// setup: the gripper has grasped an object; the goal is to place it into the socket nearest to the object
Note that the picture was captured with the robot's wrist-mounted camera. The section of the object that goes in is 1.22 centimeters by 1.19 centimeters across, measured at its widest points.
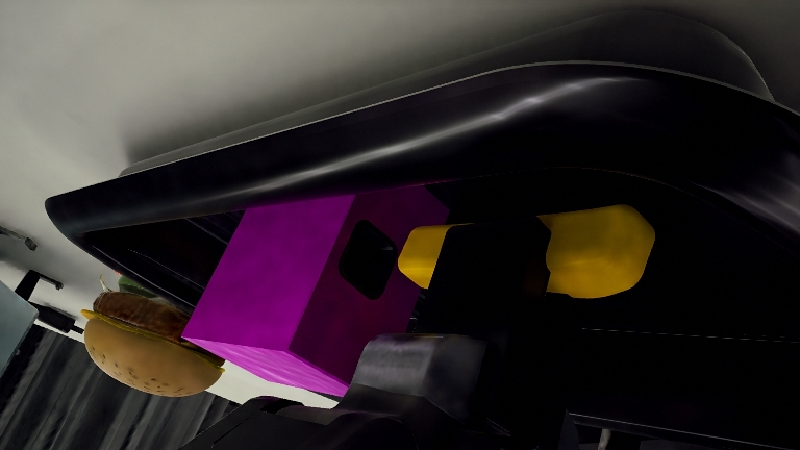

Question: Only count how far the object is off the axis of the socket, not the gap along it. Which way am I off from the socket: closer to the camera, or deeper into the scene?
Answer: Deeper into the scene.

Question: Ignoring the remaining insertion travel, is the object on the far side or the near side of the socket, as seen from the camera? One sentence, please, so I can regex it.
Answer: It is on the far side.

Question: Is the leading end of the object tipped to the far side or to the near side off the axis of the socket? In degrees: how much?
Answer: 0°
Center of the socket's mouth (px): (369, 259)
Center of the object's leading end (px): (412, 259)
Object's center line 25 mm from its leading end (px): (503, 255)
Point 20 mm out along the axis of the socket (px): (433, 258)
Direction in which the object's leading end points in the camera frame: [-0.70, 0.06, 0.71]
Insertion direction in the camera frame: [-0.70, 0.06, 0.71]
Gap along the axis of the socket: 9.8 mm
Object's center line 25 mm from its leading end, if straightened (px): (503, 256)
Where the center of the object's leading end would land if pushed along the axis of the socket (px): (382, 259)
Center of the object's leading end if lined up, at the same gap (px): (399, 259)
